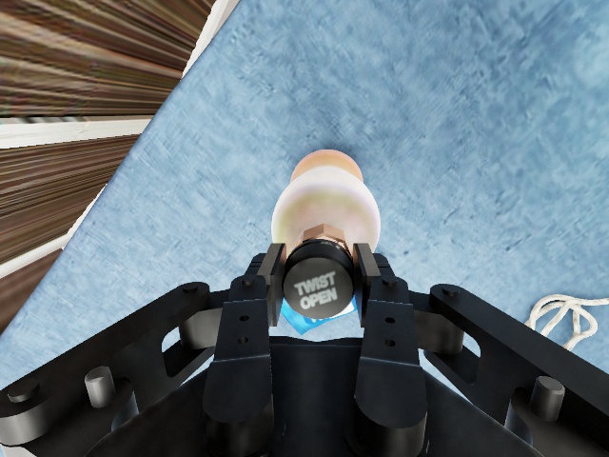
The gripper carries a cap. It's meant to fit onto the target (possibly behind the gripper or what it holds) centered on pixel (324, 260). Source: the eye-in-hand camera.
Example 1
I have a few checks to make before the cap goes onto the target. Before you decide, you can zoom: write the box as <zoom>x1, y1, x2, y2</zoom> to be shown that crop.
<zoom>260, 210, 390, 340</zoom>
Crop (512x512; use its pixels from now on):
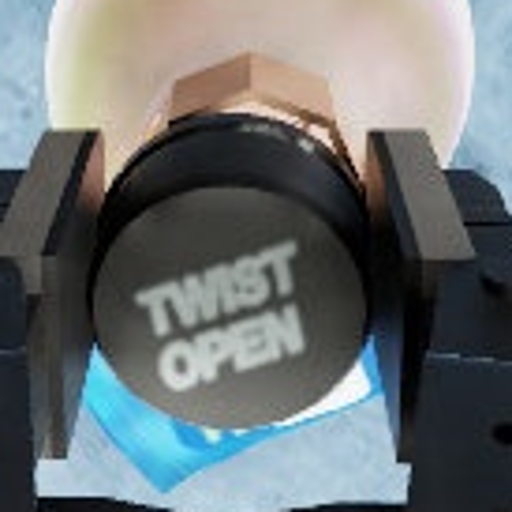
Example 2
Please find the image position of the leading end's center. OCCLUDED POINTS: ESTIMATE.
(234, 242)
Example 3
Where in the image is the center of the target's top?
(252, 197)
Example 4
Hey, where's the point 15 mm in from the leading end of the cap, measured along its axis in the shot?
(232, 304)
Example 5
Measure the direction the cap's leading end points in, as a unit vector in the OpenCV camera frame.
[0.06, -0.32, 0.95]
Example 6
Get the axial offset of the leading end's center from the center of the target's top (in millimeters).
2.0 mm
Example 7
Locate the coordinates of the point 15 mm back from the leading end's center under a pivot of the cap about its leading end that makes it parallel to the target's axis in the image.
(233, 305)
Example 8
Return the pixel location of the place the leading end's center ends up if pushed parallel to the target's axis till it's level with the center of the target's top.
(234, 234)
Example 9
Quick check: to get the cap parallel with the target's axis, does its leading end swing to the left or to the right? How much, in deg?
0°
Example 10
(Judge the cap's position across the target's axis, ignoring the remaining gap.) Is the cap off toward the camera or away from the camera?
away from the camera
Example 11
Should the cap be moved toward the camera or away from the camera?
toward the camera
